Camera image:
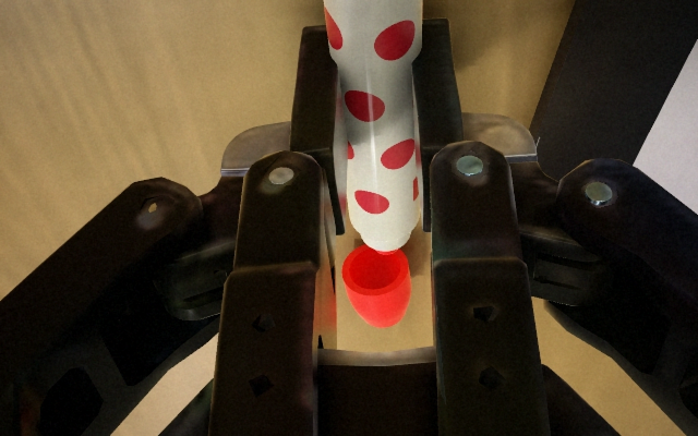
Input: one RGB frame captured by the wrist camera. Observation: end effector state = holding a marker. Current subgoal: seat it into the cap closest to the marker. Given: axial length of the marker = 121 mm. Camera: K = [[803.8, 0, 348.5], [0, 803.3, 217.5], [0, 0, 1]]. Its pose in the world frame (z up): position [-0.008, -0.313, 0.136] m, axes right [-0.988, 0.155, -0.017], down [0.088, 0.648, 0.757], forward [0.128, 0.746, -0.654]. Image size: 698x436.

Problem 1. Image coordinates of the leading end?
[386, 246]
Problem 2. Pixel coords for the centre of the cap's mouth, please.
[374, 268]
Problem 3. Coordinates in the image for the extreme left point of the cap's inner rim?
[349, 273]
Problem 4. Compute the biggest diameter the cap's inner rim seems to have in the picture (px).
52
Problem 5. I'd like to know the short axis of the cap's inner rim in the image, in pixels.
41
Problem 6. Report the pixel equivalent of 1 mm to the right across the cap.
3.9
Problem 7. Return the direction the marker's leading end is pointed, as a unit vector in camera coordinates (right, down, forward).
[0.07, 0.56, 0.82]
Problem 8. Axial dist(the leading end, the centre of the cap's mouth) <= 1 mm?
no
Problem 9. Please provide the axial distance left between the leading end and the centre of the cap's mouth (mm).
6.6
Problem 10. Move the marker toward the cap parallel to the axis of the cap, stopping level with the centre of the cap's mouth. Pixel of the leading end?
[389, 262]
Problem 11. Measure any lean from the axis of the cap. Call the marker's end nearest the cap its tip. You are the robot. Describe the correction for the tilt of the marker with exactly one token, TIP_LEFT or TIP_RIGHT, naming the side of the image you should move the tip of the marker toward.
TIP_RIGHT
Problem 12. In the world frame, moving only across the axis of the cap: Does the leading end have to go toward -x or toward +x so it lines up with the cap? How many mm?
3.8 mm +x
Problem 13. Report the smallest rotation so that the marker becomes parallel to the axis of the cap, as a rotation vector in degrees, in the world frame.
[7, 0, 5]
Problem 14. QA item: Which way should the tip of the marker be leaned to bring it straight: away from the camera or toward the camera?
The tip should be leaned 7° toward the camera.
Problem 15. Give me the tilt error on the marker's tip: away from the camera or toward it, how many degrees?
Away from the camera, 7°
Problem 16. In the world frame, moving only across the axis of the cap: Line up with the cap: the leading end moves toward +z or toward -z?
+z
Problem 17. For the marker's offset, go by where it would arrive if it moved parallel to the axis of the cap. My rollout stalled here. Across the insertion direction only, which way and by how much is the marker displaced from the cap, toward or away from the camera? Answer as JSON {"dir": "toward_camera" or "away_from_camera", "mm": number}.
{"dir": "away_from_camera", "mm": 1.0}
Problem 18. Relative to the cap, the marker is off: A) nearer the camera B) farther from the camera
B
